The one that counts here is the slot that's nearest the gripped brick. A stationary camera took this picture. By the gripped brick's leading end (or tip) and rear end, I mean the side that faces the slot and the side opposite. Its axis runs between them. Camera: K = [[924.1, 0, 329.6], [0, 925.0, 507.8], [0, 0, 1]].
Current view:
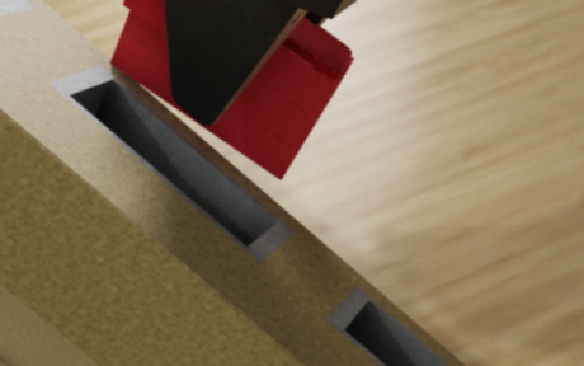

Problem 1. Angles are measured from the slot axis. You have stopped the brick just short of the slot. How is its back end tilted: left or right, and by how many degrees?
Left, 2.3°

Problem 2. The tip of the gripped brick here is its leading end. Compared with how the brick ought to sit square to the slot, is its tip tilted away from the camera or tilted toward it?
Away from the camera

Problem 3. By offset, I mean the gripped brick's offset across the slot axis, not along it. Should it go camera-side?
Yes.

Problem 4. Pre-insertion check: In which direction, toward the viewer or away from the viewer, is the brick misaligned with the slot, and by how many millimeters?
Away from the viewer, 27.2 mm

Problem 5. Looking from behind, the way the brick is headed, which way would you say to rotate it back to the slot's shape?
Clockwise.

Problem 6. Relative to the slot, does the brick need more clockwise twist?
Yes.
